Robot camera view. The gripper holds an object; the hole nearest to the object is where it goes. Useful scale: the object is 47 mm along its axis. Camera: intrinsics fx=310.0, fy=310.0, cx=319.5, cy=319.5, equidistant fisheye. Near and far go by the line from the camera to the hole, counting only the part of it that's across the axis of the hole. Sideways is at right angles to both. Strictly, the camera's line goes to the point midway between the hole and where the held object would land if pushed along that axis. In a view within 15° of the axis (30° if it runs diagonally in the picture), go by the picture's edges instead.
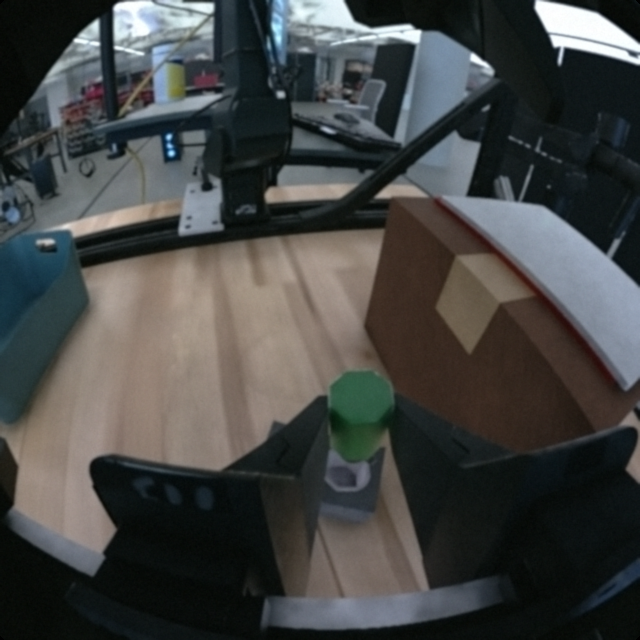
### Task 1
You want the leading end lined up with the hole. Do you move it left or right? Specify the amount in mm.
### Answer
Right, 0.3 mm
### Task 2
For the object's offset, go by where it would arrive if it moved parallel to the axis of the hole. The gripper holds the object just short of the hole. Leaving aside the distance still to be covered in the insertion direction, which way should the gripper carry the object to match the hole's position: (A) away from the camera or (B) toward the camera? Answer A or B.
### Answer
A
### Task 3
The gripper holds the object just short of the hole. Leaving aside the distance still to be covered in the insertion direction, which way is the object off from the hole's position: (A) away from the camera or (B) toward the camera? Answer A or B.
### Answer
B
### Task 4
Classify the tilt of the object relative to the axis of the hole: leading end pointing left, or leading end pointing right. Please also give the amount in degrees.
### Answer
Right, 5.8°
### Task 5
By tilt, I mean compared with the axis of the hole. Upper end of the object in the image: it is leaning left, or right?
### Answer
left
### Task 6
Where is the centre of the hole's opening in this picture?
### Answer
(346, 468)
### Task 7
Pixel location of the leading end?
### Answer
(353, 450)
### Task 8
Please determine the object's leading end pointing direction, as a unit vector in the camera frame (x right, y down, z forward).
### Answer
[0.04, 0.71, 0.70]
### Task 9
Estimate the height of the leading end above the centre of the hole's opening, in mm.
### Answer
31.3 mm
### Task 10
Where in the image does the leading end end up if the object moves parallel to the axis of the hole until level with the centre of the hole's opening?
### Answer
(344, 471)
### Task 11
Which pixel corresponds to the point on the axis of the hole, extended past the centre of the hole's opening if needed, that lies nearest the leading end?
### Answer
(356, 447)
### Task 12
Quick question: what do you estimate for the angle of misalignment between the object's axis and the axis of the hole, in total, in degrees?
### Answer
6.2°
